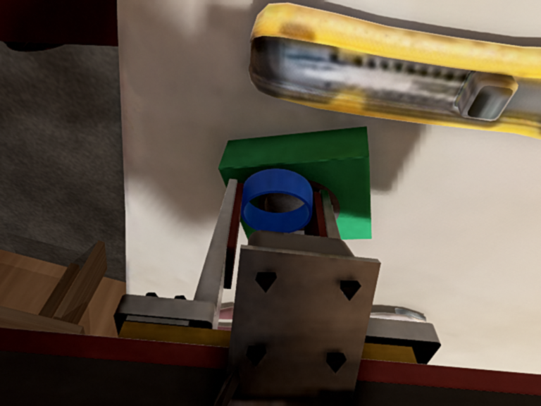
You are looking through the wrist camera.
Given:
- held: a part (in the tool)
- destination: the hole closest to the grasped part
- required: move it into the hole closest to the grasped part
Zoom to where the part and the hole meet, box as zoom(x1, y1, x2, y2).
zoom(190, 90, 370, 270)
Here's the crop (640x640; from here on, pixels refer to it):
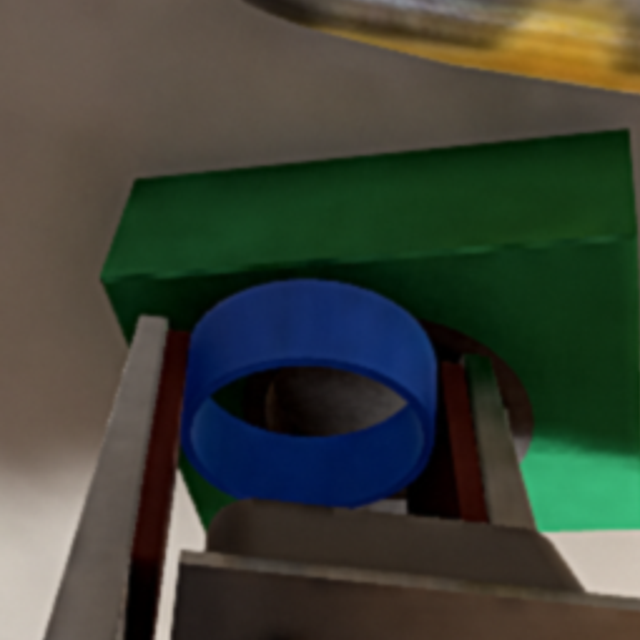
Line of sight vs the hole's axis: 47°
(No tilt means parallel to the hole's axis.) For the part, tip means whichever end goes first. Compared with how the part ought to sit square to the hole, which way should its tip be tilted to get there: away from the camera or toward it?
Away from the camera
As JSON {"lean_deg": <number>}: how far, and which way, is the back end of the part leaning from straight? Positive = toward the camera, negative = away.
{"lean_deg": -4}
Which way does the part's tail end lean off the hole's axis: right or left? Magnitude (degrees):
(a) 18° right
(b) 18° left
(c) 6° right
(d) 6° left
c
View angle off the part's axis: 49°
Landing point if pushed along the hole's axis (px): [316, 324]
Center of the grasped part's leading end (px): [309, 367]
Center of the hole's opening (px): [385, 422]
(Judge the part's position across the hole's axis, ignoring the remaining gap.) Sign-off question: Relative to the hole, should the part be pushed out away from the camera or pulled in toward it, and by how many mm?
Out away from the camera, 17.2 mm
